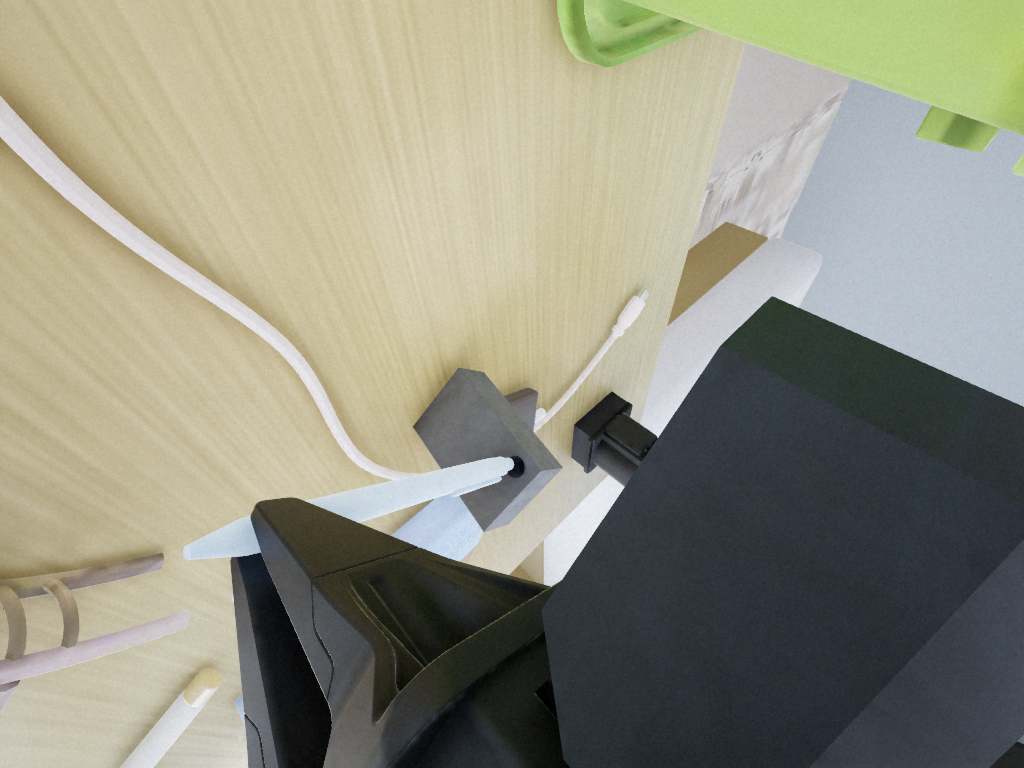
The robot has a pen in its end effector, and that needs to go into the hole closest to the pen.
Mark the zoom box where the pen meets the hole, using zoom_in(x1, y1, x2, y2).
zoom_in(440, 410, 540, 510)
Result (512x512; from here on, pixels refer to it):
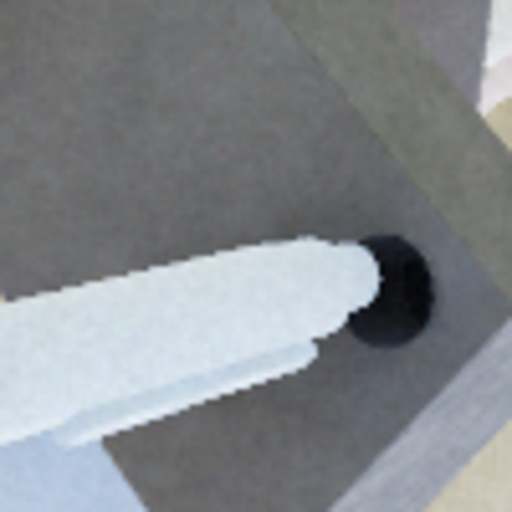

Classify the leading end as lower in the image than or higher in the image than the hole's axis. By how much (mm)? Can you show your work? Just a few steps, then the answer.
Leading end at [350, 276], hole at [384, 291]
Gap along the axis ≈ 1.5 mm
Pushed straight in, it lands at [358, 275]
Its miss has a component of 18.9 px toward the top of the picture
Scale that way ≈ 10.38 px/mm
Offset = 18.9 / 10.38 = 1.8 mm
Final answer: higher, 1.8 mm

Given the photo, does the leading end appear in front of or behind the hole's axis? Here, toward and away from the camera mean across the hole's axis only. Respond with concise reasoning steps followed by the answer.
Leading end at [350, 276], hole at [384, 291]
Gap along the axis ≈ 1.5 mm
Pushed straight in, it lands at [358, 275]
Its miss has a component of 23.3 px away from the viewer
Scale that way ≈ 8.61 px/mm
Offset = 23.3 / 8.61 = 2.7 mm
Final answer: behind

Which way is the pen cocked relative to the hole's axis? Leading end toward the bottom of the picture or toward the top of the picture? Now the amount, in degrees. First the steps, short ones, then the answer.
Leading end at [350, 276]
50 mm back along its center line: [59, 356]
If it were straight, that would be at [9, 316]
The difference has a component of 46.0 px toward the bottom of the picture
At about 12.86 px/mm, that's 46.0 / 12.86 = 3.6 mm
Its tail end leans asin(3.6 / 50) = 4° that way, so its leading end points toward the top of the picture
Final answer: up, 4°

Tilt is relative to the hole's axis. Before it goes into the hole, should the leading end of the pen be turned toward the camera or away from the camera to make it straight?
toward

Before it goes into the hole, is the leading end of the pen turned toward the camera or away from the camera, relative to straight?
away

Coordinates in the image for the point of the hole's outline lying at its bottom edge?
[391, 350]

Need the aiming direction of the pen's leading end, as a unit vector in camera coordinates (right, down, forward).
[0.45, 0.03, 0.89]
